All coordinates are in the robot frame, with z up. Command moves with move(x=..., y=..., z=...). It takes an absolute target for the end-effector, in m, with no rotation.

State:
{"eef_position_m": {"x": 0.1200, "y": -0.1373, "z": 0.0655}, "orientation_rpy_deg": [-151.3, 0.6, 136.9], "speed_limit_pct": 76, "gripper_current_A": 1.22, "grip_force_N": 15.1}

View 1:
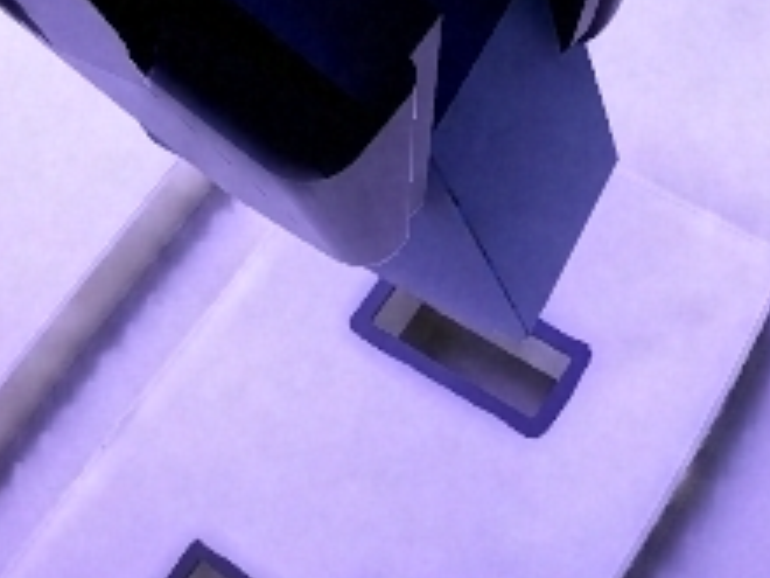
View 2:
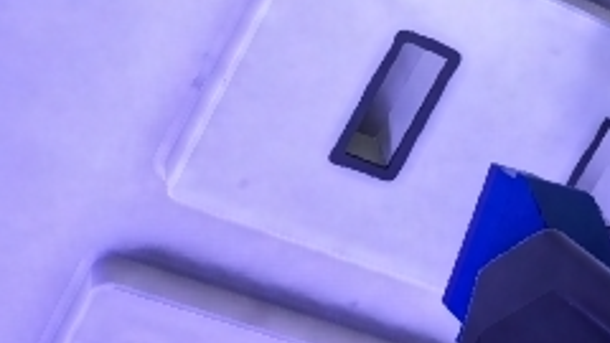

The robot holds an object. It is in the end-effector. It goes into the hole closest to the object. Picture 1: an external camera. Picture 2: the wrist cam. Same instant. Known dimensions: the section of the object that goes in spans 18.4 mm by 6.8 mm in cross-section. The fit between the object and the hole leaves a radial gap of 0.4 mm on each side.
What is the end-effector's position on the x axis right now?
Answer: 0.1200 m
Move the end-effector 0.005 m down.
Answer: move(x=0.1200, y=-0.1373, z=0.0605)
